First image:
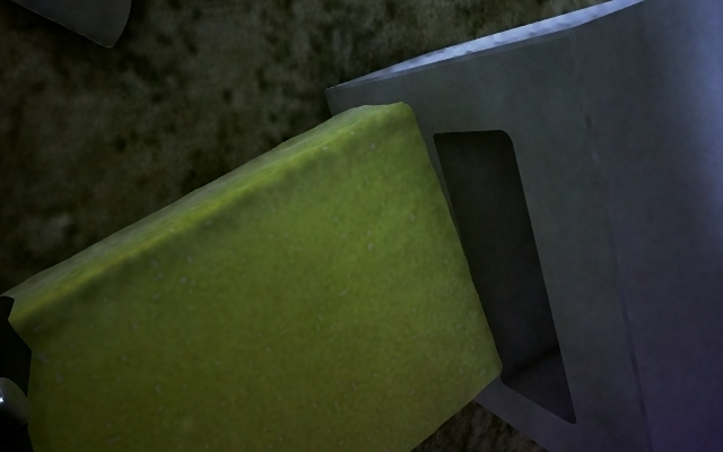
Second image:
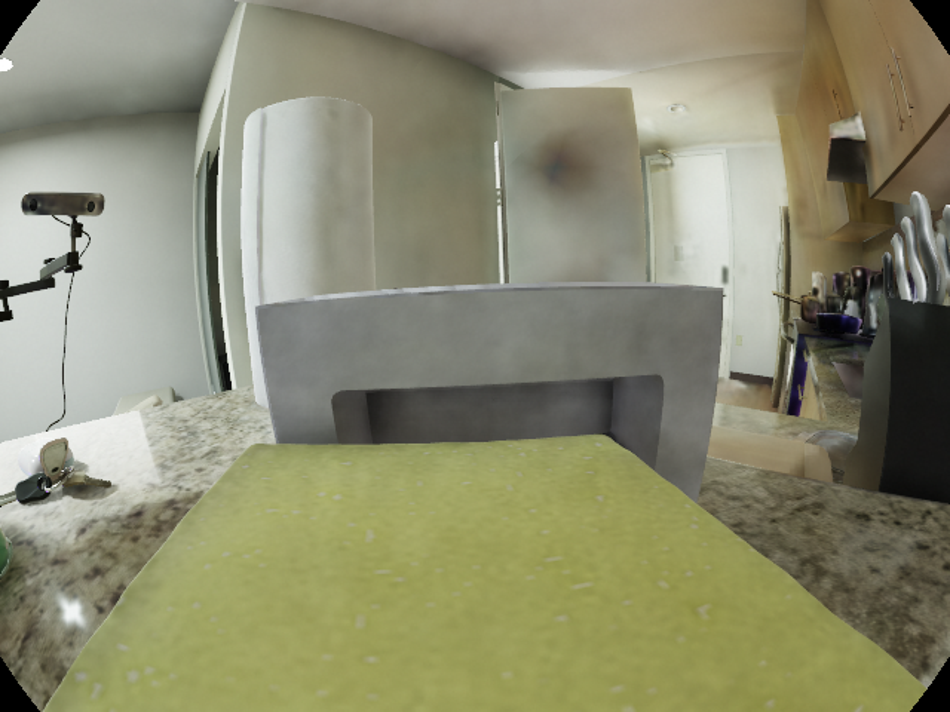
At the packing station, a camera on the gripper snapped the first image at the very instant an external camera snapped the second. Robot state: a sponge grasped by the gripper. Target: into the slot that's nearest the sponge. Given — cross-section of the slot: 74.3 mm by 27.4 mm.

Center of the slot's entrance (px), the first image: [505, 279]
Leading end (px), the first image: [436, 239]
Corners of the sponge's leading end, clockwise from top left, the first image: [357, 102], [413, 98], [511, 369], [452, 336]
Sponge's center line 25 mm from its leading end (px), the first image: [349, 300]
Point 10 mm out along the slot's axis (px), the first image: [473, 298]
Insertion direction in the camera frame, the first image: [0.84, -0.40, 0.36]
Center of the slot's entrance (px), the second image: [507, 443]
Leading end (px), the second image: [431, 492]
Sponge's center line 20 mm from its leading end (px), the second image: [441, 558]
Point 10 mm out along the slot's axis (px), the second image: [513, 464]
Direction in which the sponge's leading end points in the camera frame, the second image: [-0.17, -0.17, 0.97]
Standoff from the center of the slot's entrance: 12.9 mm
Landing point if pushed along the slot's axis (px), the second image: [434, 461]
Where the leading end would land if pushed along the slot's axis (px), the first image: [480, 217]

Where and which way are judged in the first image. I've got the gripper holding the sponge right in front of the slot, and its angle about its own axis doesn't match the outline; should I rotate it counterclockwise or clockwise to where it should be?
Rotate it 3° counterclockwise.

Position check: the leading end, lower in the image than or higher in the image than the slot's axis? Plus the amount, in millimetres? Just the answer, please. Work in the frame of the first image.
15.7 mm higher

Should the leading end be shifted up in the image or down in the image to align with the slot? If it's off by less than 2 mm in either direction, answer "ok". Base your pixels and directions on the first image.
Down

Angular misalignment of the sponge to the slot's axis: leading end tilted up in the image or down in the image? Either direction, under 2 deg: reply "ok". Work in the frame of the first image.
Up

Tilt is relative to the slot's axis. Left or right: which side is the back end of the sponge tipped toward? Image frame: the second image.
Right

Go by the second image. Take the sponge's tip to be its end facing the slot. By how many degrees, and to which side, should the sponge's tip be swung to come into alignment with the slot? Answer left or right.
7 degrees, right
